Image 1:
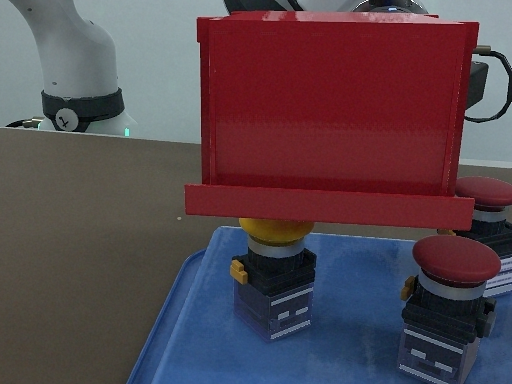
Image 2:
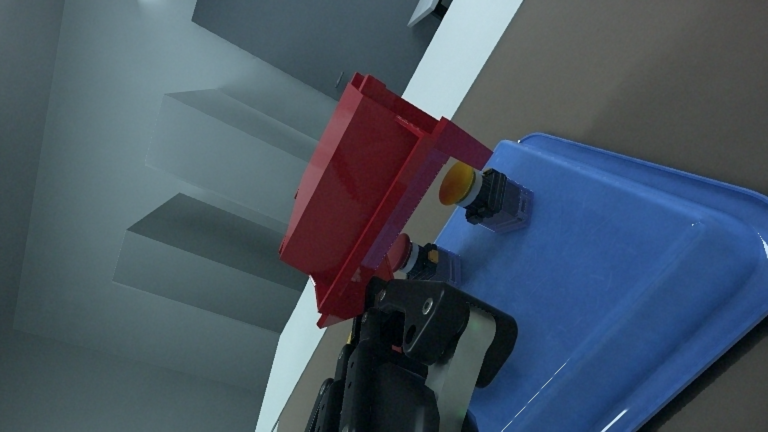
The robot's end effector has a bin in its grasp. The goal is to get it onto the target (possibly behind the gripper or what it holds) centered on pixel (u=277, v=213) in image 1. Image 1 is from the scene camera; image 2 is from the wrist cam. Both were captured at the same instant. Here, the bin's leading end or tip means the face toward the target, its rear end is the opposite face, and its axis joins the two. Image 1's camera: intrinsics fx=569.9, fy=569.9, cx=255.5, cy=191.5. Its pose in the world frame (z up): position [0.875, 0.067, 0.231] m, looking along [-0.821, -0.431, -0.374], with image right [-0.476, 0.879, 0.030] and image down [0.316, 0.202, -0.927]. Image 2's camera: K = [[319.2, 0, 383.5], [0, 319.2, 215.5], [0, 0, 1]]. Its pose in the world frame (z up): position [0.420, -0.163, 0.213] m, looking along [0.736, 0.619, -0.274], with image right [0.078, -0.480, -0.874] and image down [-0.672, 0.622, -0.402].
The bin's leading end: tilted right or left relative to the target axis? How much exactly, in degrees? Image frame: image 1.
Right, 1 deg
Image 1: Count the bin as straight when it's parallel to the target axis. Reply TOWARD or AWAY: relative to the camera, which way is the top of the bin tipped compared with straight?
AWAY
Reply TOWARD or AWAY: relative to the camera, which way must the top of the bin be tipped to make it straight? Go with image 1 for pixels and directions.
TOWARD
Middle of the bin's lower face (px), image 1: [325, 170]
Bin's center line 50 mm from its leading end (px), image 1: [330, 71]
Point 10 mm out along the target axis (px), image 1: [278, 195]
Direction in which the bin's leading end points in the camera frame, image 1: [-0.01, 0.95, 0.33]
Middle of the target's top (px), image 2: [451, 180]
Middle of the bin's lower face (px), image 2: [410, 193]
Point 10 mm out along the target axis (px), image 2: [440, 174]
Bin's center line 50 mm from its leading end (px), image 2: [353, 164]
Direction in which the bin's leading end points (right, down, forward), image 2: [0.86, 0.40, 0.33]
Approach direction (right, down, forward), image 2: [0.87, 0.40, 0.27]
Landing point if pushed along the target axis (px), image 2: [436, 206]
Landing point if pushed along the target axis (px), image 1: [321, 214]
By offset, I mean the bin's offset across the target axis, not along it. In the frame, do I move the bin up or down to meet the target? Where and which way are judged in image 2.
up
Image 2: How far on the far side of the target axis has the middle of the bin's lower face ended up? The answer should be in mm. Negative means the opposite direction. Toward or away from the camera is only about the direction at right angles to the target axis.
1
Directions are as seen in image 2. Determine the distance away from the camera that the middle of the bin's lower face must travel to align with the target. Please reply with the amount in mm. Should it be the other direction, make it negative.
-1
